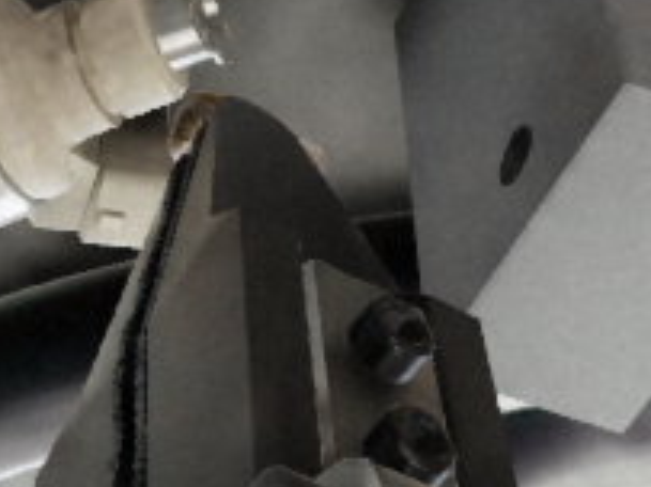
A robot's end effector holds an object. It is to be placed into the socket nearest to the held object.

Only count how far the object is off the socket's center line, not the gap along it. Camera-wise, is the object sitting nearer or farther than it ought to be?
farther

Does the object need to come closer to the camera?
Yes.

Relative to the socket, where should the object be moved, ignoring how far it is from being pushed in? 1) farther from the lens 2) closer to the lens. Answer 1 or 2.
2

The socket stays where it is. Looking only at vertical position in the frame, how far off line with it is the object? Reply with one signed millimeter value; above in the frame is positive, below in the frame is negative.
-7.1 mm

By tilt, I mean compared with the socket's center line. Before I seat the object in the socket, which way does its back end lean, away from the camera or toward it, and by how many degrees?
Toward the camera, by 10 degrees.

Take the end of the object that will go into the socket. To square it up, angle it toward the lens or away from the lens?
Toward the lens

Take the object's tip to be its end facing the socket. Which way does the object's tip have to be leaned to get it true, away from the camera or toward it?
Toward
